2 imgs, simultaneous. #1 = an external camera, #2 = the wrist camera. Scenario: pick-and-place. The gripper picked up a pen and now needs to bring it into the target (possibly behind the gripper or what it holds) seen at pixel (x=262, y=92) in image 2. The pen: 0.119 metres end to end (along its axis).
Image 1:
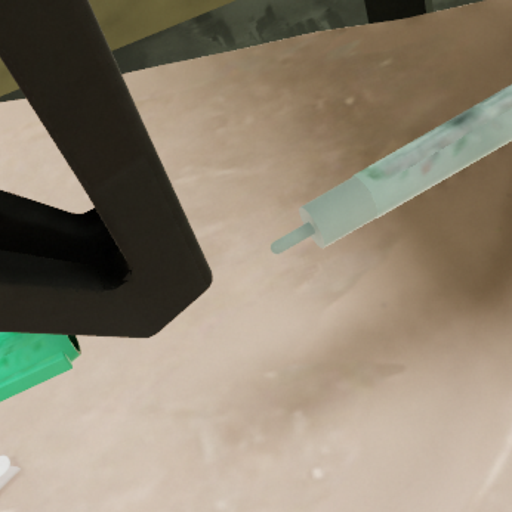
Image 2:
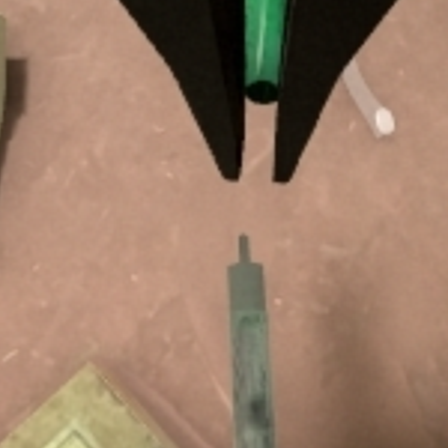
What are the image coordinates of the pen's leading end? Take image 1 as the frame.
[271, 251]

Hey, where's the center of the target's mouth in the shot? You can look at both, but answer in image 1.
[69, 330]

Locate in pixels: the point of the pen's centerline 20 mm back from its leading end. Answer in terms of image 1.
[384, 186]

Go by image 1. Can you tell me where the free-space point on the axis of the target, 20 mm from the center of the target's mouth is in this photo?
[183, 275]

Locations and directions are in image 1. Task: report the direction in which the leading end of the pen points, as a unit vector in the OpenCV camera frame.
[-0.87, 0.50, 0.02]

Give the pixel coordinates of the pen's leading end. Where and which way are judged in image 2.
[243, 234]

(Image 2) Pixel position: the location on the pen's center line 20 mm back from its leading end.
[248, 331]

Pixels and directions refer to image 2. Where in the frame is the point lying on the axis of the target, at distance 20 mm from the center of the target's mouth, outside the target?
[257, 171]

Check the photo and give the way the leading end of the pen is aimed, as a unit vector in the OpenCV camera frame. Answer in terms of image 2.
[-0.06, -0.94, 0.34]

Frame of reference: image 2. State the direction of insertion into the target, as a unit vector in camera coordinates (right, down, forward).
[0.06, -0.93, 0.35]

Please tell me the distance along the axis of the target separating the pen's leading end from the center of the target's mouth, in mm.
33.8

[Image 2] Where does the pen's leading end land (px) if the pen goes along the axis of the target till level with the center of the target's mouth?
[253, 96]

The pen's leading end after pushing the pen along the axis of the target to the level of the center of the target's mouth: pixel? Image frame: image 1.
[75, 345]

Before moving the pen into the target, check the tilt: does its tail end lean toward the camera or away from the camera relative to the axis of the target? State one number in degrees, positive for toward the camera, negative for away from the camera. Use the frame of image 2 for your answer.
0

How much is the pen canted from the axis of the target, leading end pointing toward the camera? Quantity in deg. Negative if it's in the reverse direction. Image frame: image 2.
0

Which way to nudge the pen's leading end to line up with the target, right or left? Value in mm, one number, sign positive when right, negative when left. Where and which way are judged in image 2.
2.0

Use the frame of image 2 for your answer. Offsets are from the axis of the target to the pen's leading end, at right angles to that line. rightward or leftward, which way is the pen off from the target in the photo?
leftward

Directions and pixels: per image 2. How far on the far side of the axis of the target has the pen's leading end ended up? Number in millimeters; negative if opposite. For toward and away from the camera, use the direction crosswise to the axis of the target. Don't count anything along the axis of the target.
1.7

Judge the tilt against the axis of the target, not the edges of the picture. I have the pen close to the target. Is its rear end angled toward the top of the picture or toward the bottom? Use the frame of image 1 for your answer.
Top

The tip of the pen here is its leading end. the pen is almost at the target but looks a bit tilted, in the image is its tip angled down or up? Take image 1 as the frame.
its tip is angled down.
